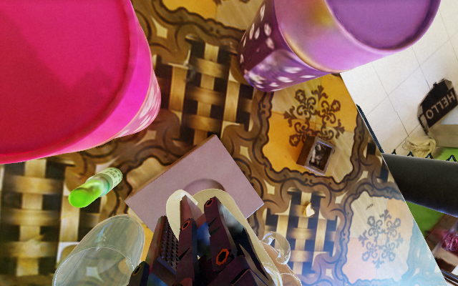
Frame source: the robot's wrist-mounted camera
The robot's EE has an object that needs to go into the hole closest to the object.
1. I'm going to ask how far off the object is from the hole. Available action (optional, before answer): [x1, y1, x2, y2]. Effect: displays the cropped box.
[140, 170, 240, 270]
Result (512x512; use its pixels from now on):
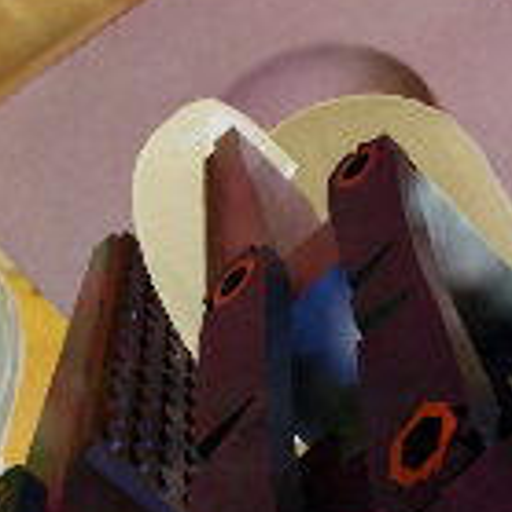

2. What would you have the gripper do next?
Tilt the object's rear end 2.2° closer to the camera, pivoting on its leading end. Shift the object 0.42 cm left and 0.54 cm closer to the camera. Then guide it straight in.

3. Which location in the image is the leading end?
(359, 234)

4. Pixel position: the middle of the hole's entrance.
(324, 172)

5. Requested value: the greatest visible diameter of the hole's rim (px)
278 px

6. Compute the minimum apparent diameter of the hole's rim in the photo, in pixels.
250 px

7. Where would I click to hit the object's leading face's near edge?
(318, 102)

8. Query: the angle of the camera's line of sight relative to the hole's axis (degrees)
23.6°

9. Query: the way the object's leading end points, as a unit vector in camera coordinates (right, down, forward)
[-0.27, -0.11, 0.96]

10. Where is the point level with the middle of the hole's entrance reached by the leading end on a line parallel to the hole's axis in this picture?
(342, 183)

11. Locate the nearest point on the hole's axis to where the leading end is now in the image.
(338, 222)
